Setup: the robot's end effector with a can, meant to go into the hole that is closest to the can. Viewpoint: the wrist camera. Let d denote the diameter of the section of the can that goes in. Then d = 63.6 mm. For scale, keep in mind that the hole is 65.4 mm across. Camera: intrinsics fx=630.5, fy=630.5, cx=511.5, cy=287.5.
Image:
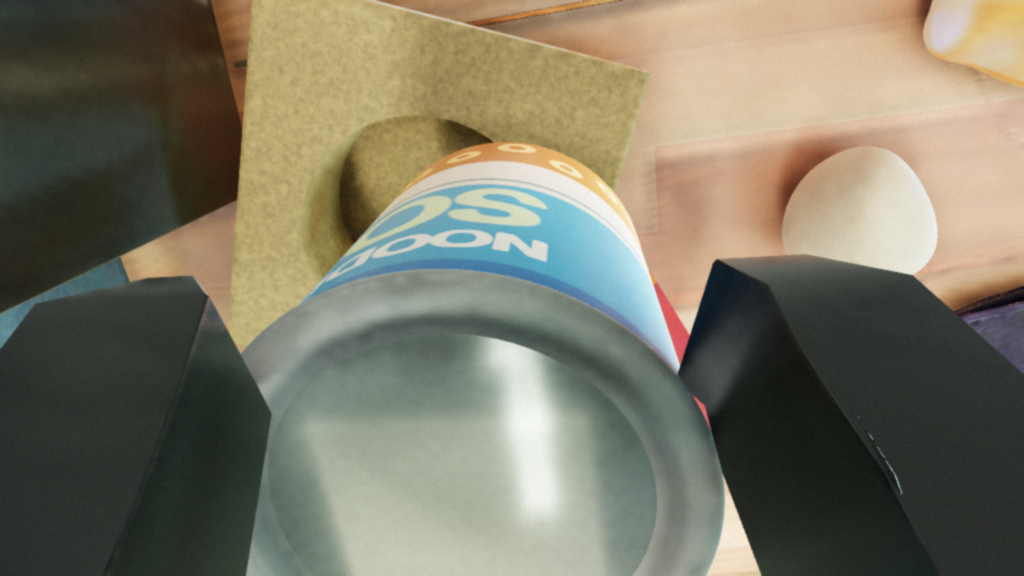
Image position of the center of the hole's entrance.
(422, 239)

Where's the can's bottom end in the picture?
(508, 274)

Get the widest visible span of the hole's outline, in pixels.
244 px

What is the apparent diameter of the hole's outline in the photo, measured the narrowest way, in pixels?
227 px

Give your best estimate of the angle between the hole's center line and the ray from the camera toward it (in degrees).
20 degrees

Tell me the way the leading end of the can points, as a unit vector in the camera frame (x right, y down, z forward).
[0.08, -0.40, 0.91]

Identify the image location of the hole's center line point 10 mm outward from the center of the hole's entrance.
(417, 251)

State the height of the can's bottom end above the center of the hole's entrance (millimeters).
20.2 mm

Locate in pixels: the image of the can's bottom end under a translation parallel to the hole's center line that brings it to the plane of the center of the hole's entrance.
(509, 247)

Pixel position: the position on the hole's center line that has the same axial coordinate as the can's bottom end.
(410, 265)

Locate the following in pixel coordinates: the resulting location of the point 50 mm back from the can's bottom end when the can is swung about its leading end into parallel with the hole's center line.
(505, 380)

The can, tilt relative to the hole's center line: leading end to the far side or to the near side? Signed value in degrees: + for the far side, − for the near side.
-2

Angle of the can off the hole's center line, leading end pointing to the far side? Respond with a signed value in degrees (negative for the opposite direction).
-2

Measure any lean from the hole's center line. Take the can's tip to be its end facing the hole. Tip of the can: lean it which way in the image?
Left

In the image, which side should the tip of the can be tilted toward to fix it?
Left

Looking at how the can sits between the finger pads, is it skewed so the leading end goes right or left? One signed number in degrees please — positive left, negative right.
-10

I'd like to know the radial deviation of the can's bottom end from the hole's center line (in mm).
23.7 mm

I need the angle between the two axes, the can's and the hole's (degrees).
4 degrees
